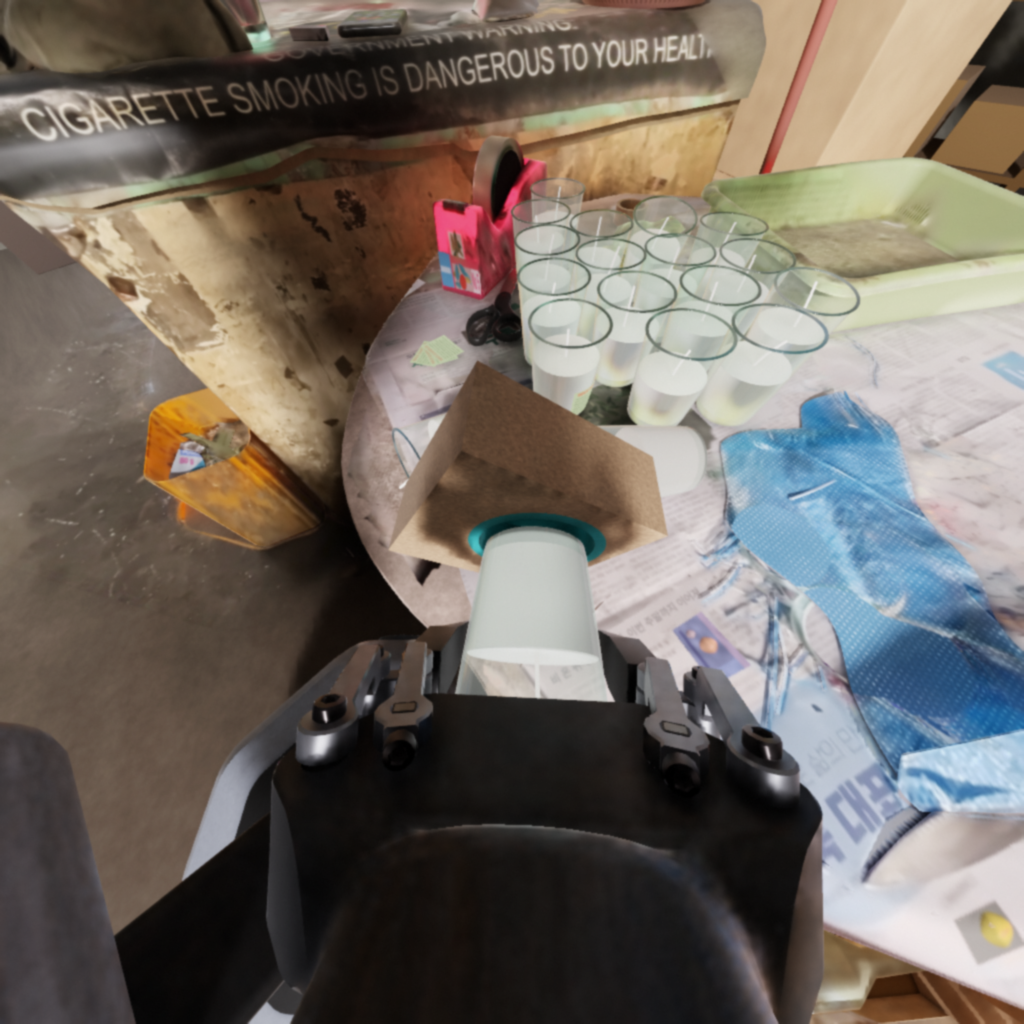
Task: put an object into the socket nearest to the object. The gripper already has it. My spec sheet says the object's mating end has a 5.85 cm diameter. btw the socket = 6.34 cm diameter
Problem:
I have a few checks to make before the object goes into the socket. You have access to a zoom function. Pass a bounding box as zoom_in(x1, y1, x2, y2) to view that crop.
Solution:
zoom_in(440, 500, 700, 760)
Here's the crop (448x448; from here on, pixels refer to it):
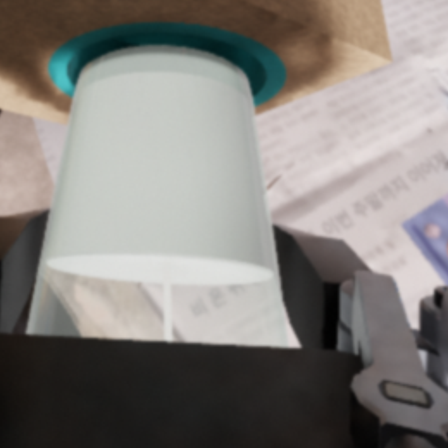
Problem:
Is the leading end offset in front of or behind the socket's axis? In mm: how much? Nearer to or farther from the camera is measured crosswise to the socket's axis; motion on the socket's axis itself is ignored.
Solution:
in front, 2.7 mm
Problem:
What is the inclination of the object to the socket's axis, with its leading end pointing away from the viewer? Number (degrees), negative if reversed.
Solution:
0
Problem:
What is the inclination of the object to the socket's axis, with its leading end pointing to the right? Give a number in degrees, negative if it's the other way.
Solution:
0
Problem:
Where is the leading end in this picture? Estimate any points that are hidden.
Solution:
(162, 81)
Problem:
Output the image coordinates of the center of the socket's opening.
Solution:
(165, 79)
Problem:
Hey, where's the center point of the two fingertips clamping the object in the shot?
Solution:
(157, 222)
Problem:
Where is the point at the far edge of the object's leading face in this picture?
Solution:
(162, 112)
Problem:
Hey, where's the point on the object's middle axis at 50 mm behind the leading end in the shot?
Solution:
(158, 250)
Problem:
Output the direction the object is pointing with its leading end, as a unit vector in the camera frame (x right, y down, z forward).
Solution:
[0.06, -0.86, 0.50]
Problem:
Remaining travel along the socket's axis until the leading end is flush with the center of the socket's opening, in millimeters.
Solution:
1.8 mm
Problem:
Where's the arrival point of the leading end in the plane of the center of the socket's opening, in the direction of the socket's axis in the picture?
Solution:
(163, 76)
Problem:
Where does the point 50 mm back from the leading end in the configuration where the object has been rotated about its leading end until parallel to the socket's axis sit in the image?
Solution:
(157, 250)
